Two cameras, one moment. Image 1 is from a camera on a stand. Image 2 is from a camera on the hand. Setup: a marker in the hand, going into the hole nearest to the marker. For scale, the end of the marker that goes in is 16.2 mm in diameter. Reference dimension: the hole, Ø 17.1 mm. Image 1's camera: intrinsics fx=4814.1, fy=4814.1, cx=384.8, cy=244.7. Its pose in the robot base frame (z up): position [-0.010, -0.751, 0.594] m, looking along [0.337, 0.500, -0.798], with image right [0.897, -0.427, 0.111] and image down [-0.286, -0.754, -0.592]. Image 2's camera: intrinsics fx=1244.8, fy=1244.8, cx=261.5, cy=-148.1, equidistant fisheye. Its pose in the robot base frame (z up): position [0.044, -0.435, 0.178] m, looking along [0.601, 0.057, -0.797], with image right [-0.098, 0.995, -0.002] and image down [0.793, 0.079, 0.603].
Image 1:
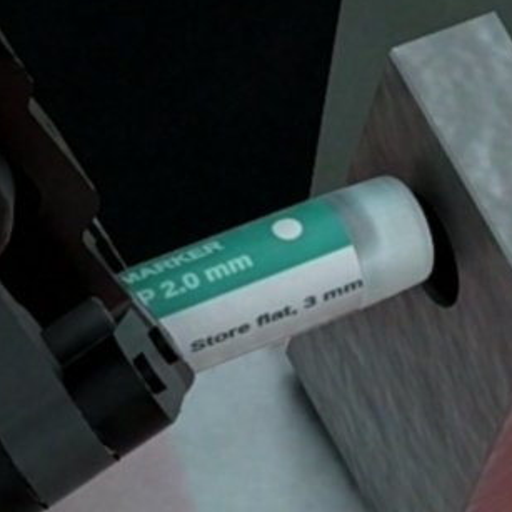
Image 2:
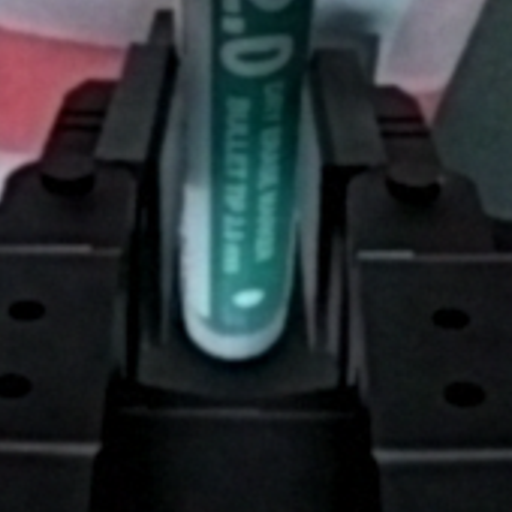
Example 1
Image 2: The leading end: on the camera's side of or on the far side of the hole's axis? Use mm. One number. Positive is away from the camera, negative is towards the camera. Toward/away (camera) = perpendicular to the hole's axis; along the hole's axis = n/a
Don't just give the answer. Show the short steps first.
Image 2: leading end at (234, 320), hole at (224, 303)
Image 1: leading end at (410, 225), hole at (427, 249)
Let g be the gap along the axis, d the offset away from image 2's camera, and s the offset to the right in image 2
s ≈ 1.7 mm
In image 2 it looks -2.7 mm out along the axis: 0.53 g + 0.85 d - 0.01 s = -2.7
In image 1 it looks 1.0 mm out along the axis: 0.93 g + 0.32 d + 0.19 s = 1.0
Solving: g = 2.3 mm, d = -4.6 mm
=> -4.6

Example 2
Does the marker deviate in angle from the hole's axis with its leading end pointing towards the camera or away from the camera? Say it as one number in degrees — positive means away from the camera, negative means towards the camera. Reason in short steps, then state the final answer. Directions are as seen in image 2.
If it were straight, the marker would be seen about 31° from end-on
It's seen about 32° from end-on
Its tail end leans 32 - 31 = 1° away from the camera, so its leading end points towards the camera
=> -1

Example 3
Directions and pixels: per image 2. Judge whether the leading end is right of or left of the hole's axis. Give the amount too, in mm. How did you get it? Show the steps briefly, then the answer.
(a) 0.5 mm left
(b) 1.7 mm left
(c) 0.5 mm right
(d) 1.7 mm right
Leading end at (234, 320), hole at (224, 303)
Gap along the axis ≈ 2.4 mm
Pushed straight in, it lands at (234, 327)
Its miss has a component of 10.5 px right
Scale that way ≈ 6.28 px/mm
Offset = 10.5 / 6.28 = 1.7 mm
=> d

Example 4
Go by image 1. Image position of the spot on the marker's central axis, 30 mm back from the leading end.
(215, 300)

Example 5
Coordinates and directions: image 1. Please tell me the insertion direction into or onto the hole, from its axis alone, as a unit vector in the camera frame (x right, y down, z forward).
[0.87, -0.33, 0.37]

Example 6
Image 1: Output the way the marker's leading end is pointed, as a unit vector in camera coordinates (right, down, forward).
[0.87, -0.34, 0.36]

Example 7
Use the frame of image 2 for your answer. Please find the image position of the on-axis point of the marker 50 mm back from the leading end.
(241, 114)

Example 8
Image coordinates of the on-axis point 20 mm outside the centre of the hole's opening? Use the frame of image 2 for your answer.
(226, 232)

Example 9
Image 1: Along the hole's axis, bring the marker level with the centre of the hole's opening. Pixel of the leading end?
(425, 219)
